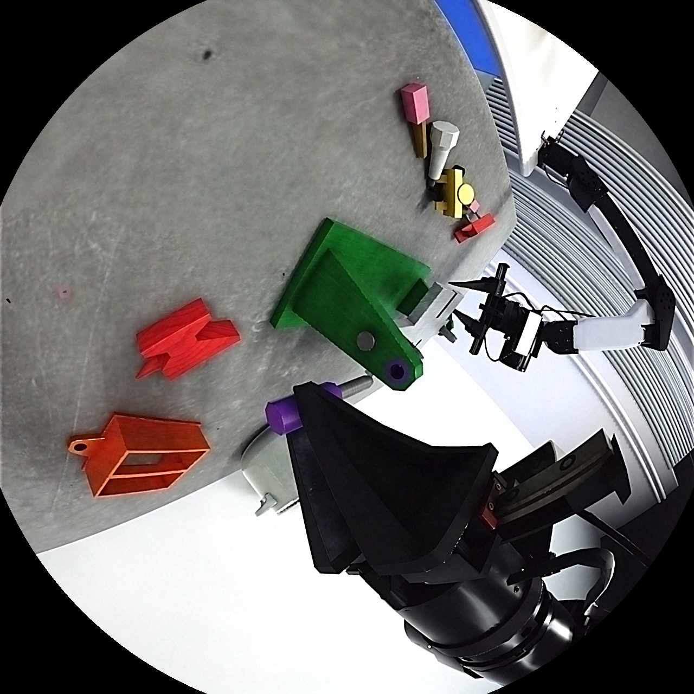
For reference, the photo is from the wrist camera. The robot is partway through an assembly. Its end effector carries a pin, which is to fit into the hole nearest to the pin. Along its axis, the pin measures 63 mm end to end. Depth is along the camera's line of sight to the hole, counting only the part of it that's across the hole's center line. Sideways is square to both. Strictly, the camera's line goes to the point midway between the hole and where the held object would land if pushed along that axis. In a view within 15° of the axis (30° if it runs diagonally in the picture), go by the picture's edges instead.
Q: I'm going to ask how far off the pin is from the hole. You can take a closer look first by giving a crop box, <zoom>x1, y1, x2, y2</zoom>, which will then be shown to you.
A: <zoom>310, 330, 420, 440</zoom>
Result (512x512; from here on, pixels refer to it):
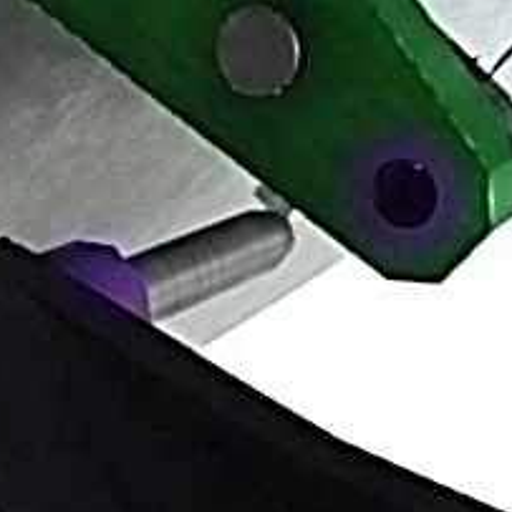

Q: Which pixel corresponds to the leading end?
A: (276, 233)

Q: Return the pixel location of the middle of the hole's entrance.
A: (404, 193)

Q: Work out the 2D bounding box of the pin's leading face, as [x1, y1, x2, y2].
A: [255, 207, 298, 259]

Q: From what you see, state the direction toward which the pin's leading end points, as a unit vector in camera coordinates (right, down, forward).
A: [0.68, -0.17, 0.71]

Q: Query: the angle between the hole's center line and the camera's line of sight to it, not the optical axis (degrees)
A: 27.8°

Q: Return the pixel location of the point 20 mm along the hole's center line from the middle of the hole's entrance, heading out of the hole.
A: (340, 226)

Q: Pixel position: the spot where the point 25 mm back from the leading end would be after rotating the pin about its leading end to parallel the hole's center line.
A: (155, 288)

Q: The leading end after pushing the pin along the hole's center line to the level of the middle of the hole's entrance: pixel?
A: (387, 181)

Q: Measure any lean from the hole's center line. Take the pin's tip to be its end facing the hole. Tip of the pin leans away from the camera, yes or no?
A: No

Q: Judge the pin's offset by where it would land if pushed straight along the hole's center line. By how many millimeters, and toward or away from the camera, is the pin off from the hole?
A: 1.7 mm away from the camera.

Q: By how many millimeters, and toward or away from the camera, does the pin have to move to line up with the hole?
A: 1.7 mm toward the camera.
